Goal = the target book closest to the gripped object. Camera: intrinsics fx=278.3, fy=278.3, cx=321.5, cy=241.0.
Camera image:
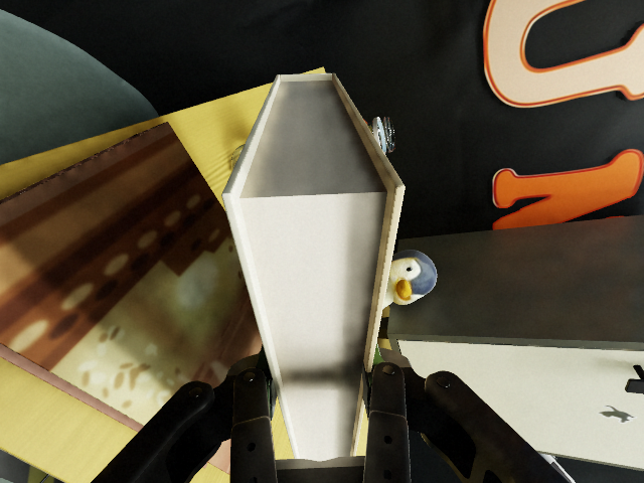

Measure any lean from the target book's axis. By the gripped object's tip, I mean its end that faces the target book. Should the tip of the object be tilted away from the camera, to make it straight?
Yes

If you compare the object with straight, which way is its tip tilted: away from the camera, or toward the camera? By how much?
Toward the camera, 26 degrees

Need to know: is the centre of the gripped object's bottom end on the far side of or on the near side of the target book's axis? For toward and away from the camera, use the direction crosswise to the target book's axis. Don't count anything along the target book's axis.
Near side

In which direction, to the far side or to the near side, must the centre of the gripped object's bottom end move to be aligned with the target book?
Far side

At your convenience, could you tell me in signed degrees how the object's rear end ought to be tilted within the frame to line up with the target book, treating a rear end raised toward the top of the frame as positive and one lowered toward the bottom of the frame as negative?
-2°

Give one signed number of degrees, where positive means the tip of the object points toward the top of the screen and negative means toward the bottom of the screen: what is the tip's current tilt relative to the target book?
-2
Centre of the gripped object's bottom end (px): [288, 285]
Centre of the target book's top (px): [204, 309]
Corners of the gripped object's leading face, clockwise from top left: [276, 74], [300, 301], [299, 477], [220, 194]
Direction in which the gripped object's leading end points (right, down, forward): [-1.00, 0.05, -0.03]
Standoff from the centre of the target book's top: 90.1 mm
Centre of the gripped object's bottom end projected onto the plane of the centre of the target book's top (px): [197, 289]
